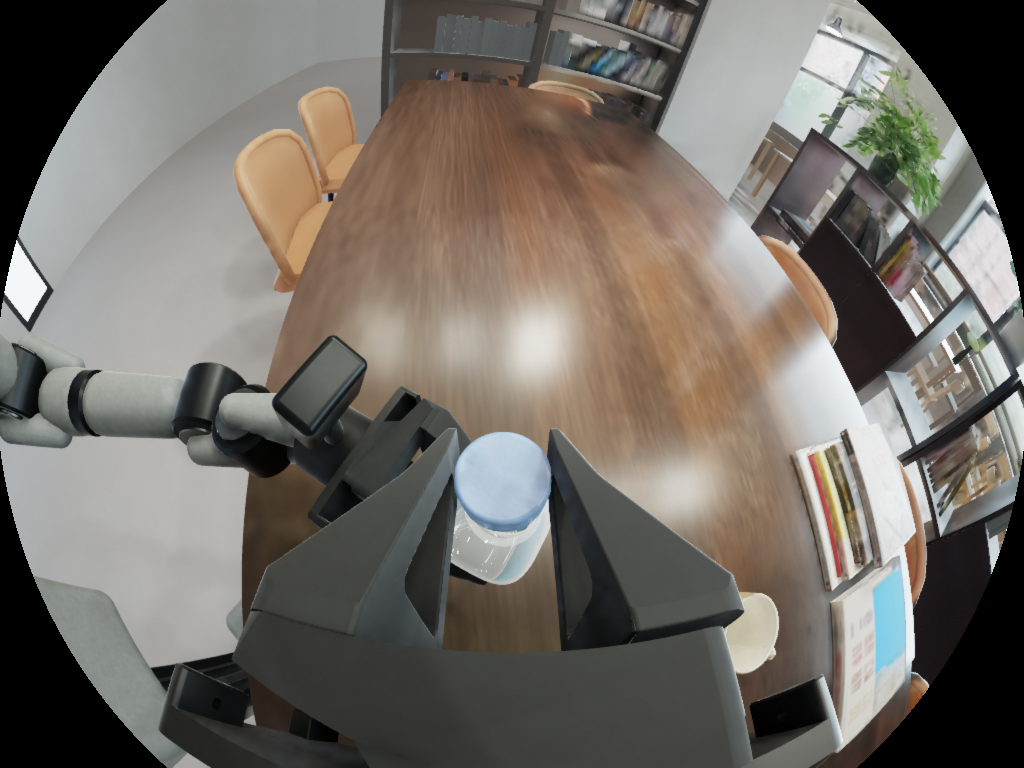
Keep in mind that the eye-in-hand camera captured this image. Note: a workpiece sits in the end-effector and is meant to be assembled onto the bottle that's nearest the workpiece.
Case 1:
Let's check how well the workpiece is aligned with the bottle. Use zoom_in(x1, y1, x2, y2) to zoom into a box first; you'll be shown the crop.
zoom_in(380, 410, 560, 590)
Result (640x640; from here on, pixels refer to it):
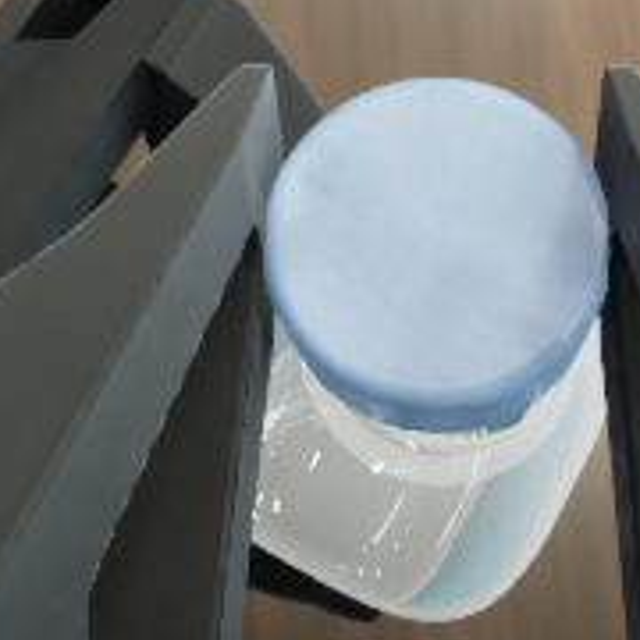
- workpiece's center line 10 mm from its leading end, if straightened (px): (455, 251)
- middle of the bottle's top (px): (463, 319)
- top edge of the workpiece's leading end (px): (440, 131)
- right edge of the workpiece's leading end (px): (597, 278)
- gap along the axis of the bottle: 10.4 mm
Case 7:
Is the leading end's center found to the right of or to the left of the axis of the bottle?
left
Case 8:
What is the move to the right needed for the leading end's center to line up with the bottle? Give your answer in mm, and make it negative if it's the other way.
+4.1
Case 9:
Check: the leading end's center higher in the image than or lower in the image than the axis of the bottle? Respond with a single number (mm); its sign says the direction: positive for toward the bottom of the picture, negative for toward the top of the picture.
-1.6
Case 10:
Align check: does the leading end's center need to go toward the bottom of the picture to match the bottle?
yes
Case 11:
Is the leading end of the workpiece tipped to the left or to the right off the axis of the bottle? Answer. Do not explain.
right
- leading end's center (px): (438, 278)
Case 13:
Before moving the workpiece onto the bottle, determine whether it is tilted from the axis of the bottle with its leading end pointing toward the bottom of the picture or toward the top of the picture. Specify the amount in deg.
1° up
